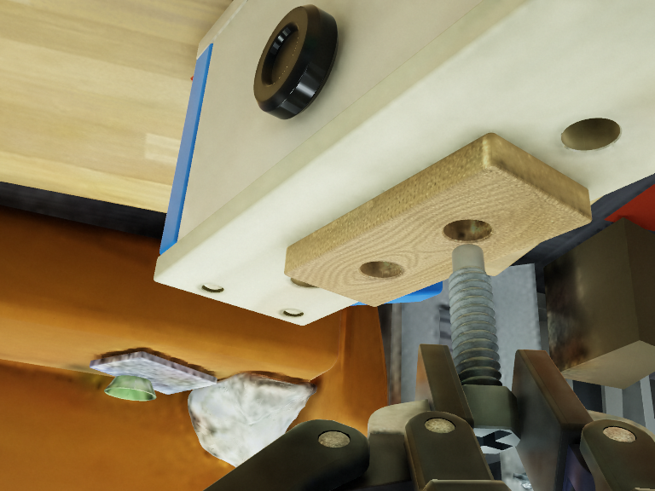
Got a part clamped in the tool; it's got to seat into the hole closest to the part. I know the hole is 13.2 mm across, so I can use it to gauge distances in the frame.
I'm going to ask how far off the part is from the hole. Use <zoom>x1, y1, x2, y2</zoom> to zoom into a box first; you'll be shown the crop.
<zoom>330, 150, 560, 380</zoom>
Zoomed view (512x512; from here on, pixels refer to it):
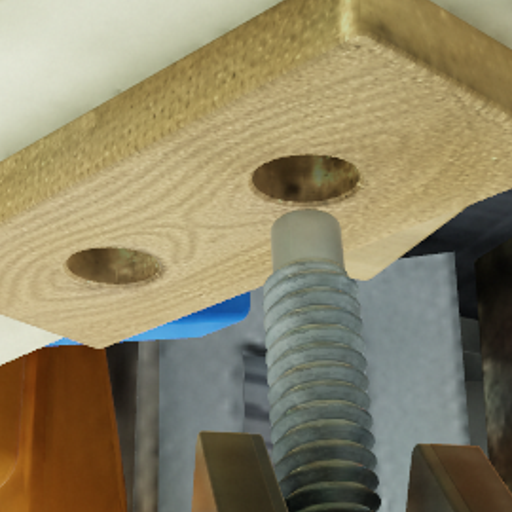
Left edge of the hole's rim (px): [252, 183]
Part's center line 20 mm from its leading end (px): [316, 370]
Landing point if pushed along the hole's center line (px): [303, 174]
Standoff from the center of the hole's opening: 7.1 mm
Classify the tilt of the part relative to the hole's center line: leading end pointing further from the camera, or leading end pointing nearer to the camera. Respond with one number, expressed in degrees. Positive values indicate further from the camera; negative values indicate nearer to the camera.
8.3
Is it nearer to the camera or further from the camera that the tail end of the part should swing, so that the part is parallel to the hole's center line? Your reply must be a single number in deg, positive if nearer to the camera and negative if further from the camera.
-8.3
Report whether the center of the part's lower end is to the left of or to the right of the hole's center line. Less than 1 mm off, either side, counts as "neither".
neither
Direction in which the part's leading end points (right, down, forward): [0.05, -0.82, 0.57]
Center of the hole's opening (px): [305, 181]
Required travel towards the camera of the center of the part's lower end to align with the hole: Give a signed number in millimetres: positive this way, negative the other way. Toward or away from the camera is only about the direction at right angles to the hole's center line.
-1.8
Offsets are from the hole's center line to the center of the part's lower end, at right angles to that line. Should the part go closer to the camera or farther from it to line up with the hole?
Farther
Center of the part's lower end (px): [305, 226]
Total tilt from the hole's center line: 8.7°
